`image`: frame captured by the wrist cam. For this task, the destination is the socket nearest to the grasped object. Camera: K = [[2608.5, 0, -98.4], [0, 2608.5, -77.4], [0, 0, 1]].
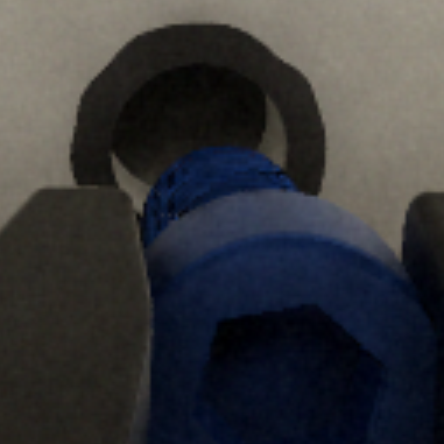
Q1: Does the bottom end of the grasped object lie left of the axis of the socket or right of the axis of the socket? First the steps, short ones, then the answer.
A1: Leading end at (222,222), socket at (198,150)
Gap along the axis ≈ 1.0 mm
Pushed straight in, it lands at (220,218)
Its miss has a component of 22.5 px right
Scale that way ≈ 19.99 px/mm
Offset = 22.5 / 19.99 = 1.1 mm
=> right
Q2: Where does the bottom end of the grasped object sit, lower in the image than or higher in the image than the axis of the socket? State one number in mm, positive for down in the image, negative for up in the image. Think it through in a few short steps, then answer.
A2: Leading end at (222,222), socket at (198,150)
Gap along the axis ≈ 1.0 mm
Pushed straight in, it lands at (220,218)
Its miss has a component of 67.4 px down in the image
Scale that way ≈ 19.55 px/mm
Offset = 67.4 / 19.55 = 3.4 mm
=> +3.4
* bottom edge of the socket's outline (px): (197,237)
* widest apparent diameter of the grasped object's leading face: 165 px
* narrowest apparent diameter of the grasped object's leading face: 158 px
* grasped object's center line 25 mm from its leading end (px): (276,366)
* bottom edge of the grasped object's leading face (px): (220,303)
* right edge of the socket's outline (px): (287,151)
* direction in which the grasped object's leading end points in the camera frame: [0.03, -0.12, 0.99]
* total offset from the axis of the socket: 3.6 mm
